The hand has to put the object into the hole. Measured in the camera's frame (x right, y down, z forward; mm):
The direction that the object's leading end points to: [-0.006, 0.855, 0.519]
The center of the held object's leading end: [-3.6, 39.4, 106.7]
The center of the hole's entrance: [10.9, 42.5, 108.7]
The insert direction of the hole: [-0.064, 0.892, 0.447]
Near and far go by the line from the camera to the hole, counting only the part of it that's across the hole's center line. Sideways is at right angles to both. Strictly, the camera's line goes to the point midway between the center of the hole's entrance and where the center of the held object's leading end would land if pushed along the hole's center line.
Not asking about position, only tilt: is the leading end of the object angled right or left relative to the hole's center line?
right
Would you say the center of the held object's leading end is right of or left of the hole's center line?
left
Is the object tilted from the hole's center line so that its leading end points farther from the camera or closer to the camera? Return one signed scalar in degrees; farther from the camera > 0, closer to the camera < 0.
5.0
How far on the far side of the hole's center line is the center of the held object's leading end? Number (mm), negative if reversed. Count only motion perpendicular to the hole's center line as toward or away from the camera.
-2
